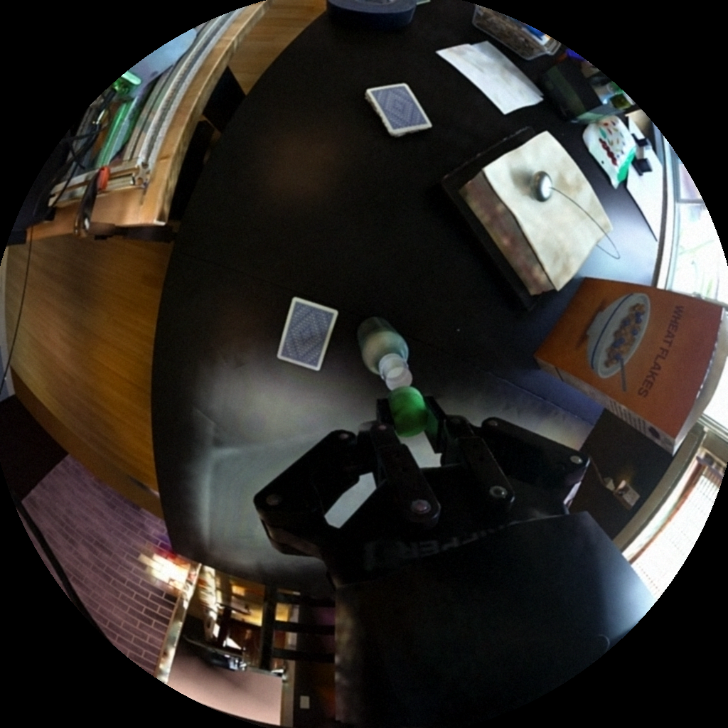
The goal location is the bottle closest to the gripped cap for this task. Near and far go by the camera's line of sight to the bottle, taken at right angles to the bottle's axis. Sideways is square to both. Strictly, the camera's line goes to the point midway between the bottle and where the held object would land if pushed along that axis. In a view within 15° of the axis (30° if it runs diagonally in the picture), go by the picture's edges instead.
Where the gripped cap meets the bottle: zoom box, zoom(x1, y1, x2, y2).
zoom(360, 350, 460, 450)
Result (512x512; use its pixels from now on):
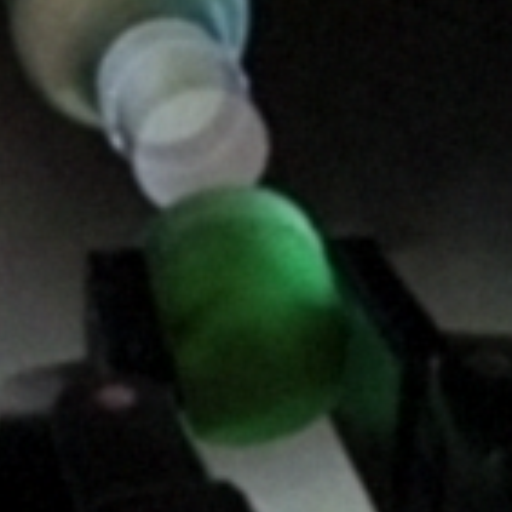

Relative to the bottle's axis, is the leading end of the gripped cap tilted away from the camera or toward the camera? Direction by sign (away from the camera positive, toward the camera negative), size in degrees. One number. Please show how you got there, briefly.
If it were straight, the gripped cap would be seen about 31° from end-on
It's seen about 38° from end-on
Its rear end leans 38 - 31 = 7° away from the camera, so its leading end points toward the camera
Answer: -7

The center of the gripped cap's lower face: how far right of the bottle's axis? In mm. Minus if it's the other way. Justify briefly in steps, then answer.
Leading end at (222, 264), bottle at (201, 153)
Gap along the axis ≈ 30.3 mm
Pushed straight on, it lands at (179, 171)
Its miss has a component of 27.3 px left
Scale that way ≈ 6.61 px/mm
Offset = 27.3 / 6.61 = 4.1 mm
Answer: -4.1

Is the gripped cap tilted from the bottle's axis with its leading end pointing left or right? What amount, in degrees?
Right, 5°
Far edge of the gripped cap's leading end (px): (255, 329)
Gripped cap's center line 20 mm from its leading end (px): (250, 361)
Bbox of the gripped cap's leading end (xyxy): [128, 183, 315, 338]
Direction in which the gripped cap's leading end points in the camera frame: [-0.05, -0.46, 0.89]
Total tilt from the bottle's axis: 8°
